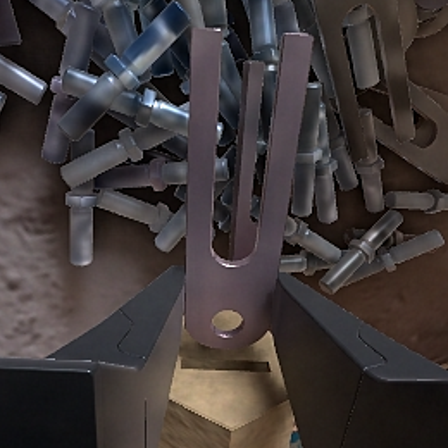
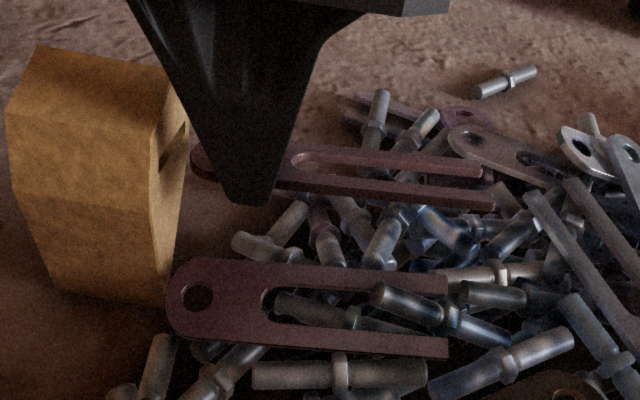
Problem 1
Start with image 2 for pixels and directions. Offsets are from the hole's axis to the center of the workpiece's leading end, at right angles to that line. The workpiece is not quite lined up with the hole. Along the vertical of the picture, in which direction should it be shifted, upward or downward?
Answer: Upward
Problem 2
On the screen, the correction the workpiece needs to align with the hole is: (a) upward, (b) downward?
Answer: (a) upward
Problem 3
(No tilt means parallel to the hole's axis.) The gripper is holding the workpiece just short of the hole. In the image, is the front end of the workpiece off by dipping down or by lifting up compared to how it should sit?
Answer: down
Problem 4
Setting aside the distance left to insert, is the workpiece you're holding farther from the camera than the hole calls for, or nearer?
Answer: Farther
